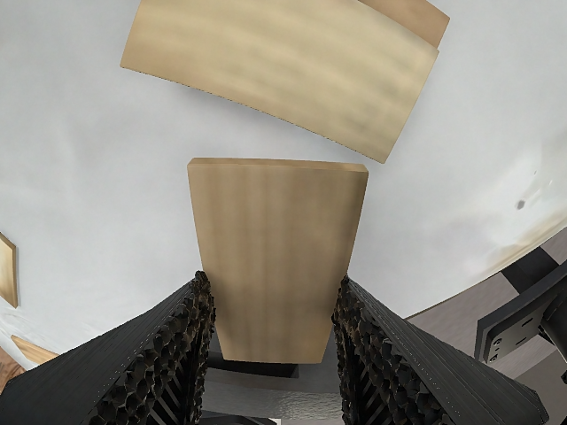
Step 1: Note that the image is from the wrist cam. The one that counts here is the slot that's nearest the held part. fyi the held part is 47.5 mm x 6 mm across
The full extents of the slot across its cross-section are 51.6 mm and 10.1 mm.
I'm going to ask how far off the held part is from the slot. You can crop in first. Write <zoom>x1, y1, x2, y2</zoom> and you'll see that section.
<zoom>140, 60, 470, 390</zoom>
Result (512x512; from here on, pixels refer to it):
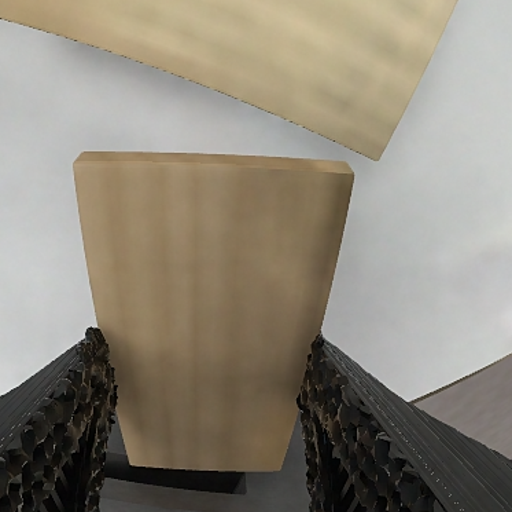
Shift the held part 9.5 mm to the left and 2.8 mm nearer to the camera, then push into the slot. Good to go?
No. Swing the held part's tail end 9.7° to the right and 6.7° further from the camera, pivoting on its leading end. Then make that move, and guide it straight in.
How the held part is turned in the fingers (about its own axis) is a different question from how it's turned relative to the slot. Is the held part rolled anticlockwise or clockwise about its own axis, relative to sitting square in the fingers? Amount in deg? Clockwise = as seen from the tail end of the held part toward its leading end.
0.8° clockwise
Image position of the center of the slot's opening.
(169, 474)
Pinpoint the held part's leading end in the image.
(205, 463)
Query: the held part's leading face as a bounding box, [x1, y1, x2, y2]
[129, 450, 280, 472]
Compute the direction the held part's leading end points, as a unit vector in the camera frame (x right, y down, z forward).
[-0.04, 0.85, 0.53]
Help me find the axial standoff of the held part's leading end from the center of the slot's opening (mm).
9.4
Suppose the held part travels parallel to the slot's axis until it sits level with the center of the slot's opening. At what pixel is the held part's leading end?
(199, 477)
